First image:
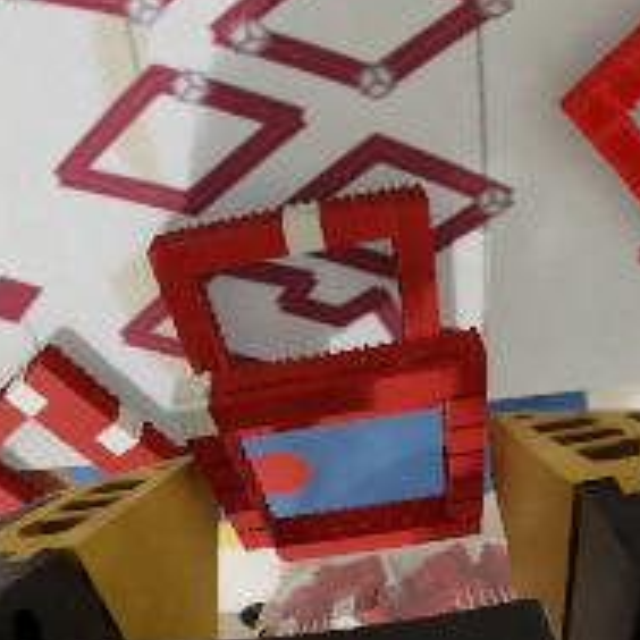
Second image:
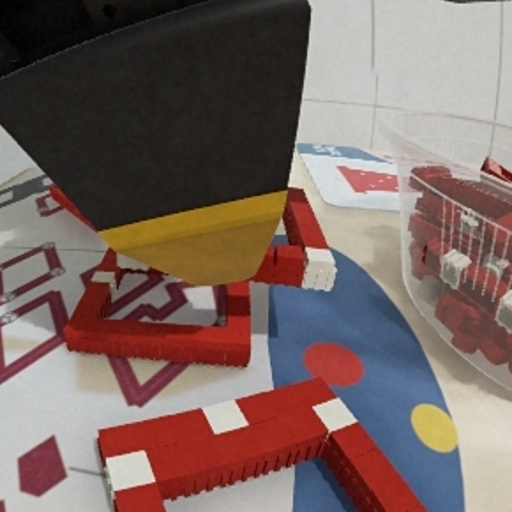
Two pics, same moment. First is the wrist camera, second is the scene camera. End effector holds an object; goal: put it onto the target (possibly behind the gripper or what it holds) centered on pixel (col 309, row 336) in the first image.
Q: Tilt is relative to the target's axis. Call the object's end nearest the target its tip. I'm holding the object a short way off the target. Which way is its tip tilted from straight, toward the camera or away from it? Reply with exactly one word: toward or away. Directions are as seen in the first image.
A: toward
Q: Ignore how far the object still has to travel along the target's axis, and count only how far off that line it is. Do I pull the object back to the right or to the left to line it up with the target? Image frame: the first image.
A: left
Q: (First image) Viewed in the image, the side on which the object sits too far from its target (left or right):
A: Right
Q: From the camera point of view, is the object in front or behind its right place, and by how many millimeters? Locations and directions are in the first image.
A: Behind, 17 mm
